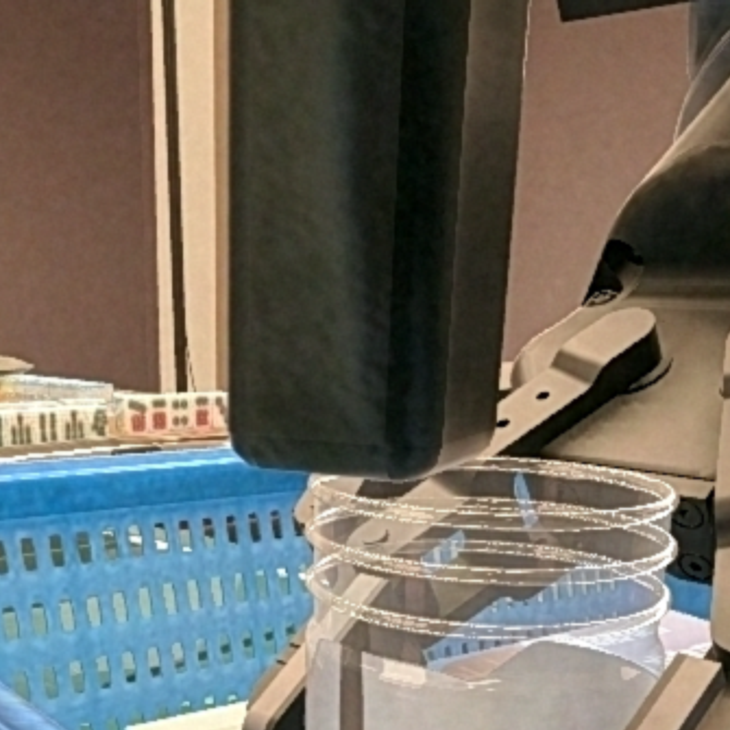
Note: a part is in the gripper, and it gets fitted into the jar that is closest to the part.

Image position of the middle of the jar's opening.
(489, 481)
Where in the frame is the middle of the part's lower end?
(365, 464)
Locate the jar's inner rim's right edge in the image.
(663, 487)
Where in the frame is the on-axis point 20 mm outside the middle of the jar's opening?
(500, 335)
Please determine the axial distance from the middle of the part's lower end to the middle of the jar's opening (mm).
2.3 mm
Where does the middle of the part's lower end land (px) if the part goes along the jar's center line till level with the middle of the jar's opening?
(364, 481)
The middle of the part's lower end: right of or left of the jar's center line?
left
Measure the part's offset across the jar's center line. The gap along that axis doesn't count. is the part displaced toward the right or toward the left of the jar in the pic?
toward the left
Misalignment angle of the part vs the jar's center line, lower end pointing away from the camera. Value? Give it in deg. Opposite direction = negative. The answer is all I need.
0
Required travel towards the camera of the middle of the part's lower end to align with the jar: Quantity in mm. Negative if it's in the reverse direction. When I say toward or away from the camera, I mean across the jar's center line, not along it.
-3.4
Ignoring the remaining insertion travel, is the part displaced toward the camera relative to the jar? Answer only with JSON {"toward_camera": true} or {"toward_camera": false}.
{"toward_camera": true}
